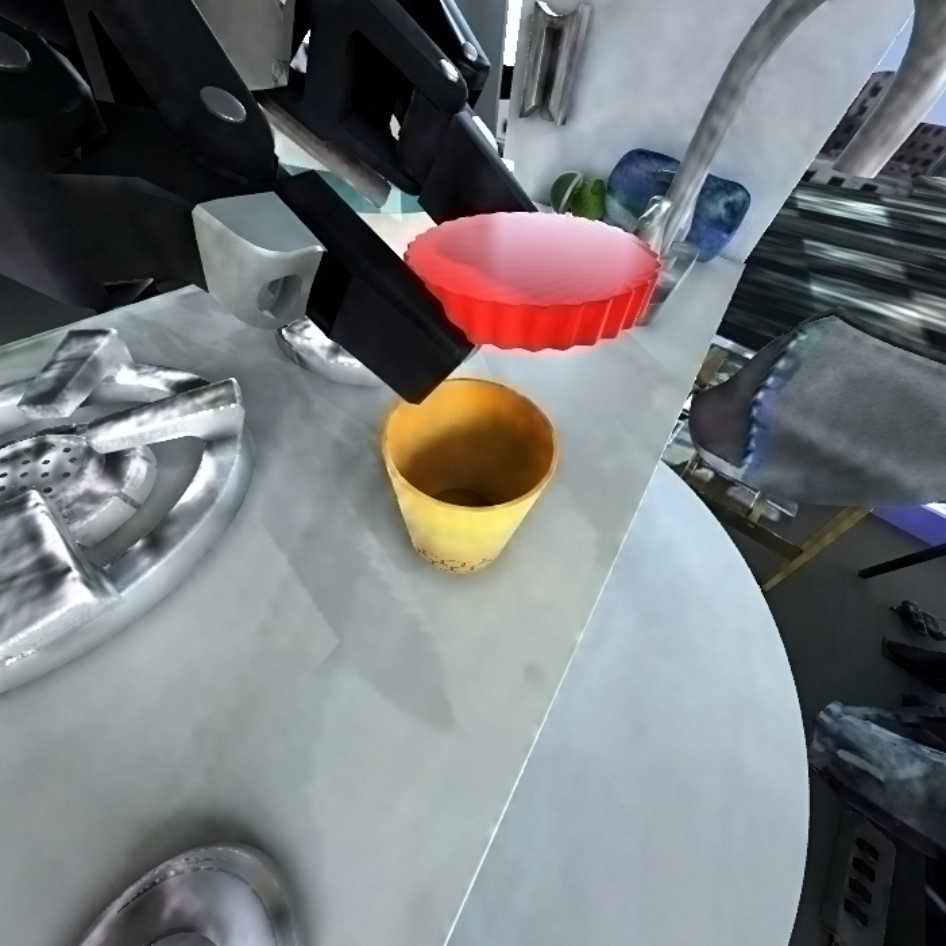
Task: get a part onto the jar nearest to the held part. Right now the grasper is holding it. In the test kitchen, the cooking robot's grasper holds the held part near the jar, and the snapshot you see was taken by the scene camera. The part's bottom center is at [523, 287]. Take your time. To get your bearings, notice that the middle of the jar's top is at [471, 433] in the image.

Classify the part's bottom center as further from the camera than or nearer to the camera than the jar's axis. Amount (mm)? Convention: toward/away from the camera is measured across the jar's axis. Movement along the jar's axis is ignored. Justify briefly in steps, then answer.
Bottom at [523, 287], jar at [471, 433]
Gap along the axis ≈ 29.3 mm
Pushed straight on, it lands at [502, 390]
Its miss has a component of 46.8 px further from the camera
Scale that way ≈ 2.56 px/mm
Offset = 46.8 / 2.56 = 18.3 mm
Answer: 18.3 mm further
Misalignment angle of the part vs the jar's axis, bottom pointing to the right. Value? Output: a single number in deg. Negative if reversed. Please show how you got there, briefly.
Bottom at [523, 287]
10 mm back along its center line: [530, 234]
If it were straight, that would be at [534, 235]
The difference has a component of 4.5 px to the left
At about 5.16 px/mm, that's 4.5 / 5.16 = 0.9 mm
Its upper end leans asin(0.9 / 10) = 5° that way, so its bottom points to the right
Answer: +5
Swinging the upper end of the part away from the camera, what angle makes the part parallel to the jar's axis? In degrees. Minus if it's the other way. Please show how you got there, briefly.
Bottom at [523, 287]
10 mm back along its center line: [530, 234]
If it were straight, that would be at [534, 235]
The difference has a component of 0.3 px further from the camera
At about 1.84 px/mm, that's 0.3 / 1.84 = 0.2 mm
Its upper end leans asin(0.2 / 10) = 1° that way, so its bottom points nearer to the camera
Answer: -1
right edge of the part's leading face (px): [644, 294]
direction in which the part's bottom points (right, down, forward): [0.01, 0.64, 0.77]
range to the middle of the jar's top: 8.4 cm
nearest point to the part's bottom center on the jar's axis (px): [484, 327]
